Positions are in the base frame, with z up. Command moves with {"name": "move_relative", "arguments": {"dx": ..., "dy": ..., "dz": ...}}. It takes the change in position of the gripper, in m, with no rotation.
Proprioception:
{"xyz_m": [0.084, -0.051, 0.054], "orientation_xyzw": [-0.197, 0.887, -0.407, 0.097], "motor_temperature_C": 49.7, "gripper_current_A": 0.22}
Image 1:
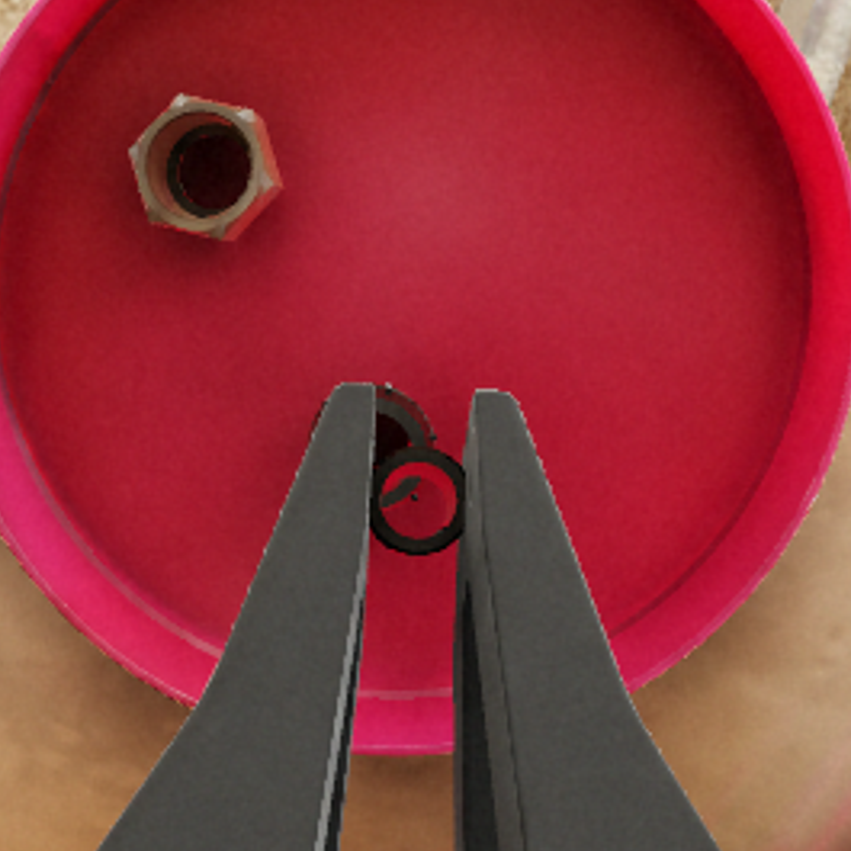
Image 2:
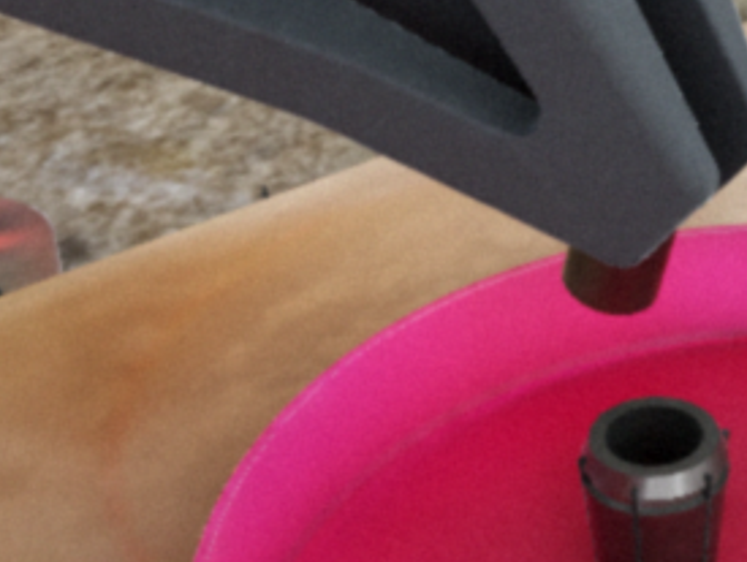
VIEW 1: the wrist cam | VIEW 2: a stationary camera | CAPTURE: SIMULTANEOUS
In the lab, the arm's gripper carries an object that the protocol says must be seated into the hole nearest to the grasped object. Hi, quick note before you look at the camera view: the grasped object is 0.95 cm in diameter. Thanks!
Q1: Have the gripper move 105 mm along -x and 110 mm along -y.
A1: {"name": "move_relative", "arguments": {"dx": -0.105, "dy": -0.110, "dz": 0.000}}
